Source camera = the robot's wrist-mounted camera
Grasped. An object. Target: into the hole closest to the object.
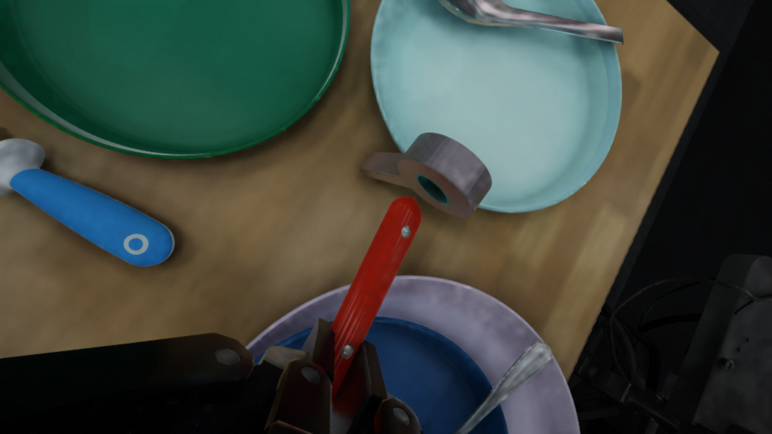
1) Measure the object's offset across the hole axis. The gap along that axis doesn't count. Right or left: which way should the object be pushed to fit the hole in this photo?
It should be pushed to the right.
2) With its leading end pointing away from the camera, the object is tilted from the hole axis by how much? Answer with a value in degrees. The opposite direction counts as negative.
7
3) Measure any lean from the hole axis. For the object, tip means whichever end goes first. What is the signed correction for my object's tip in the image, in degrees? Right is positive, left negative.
10°
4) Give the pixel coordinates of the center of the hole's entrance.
(432, 190)
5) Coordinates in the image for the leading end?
(413, 198)
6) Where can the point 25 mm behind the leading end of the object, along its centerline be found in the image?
(388, 247)
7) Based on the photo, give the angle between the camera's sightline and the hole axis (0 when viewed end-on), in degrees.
71
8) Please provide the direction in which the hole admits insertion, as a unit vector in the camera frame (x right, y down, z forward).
[0.61, -0.78, 0.16]
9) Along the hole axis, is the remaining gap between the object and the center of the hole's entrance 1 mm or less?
No
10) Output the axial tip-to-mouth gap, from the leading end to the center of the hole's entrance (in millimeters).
7.9
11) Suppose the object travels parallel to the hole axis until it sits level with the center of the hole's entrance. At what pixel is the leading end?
(423, 185)
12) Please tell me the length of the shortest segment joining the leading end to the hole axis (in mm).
4.9
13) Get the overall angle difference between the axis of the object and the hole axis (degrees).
12
